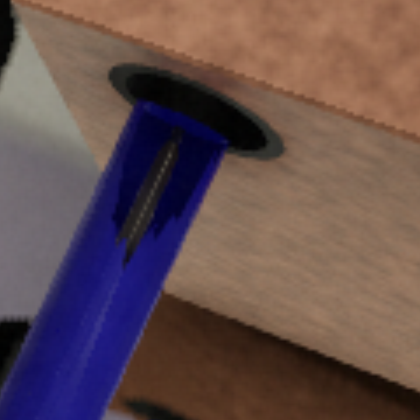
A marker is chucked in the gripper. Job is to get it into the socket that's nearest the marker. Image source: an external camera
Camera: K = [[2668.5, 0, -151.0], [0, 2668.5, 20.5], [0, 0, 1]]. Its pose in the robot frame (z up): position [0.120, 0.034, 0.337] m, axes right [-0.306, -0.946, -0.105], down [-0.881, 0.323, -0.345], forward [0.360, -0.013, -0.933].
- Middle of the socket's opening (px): [195, 112]
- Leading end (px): [182, 122]
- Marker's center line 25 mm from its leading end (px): [76, 351]
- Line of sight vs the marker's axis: 82°
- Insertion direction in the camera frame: [0.44, -0.86, 0.27]
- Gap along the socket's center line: 2 mm
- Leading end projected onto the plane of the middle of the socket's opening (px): [191, 103]
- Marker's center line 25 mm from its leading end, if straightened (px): [76, 346]
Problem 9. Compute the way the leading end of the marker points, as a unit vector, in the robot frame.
[0.70, -0.70, 0.15]
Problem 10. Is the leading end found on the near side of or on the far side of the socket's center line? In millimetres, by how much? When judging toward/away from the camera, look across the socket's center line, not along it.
Near side, 2 mm
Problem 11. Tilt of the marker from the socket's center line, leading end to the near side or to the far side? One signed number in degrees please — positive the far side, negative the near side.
-8
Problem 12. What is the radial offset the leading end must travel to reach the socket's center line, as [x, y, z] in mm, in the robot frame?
[-0.4, -0.4, -2.3]
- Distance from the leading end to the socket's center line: 2 mm
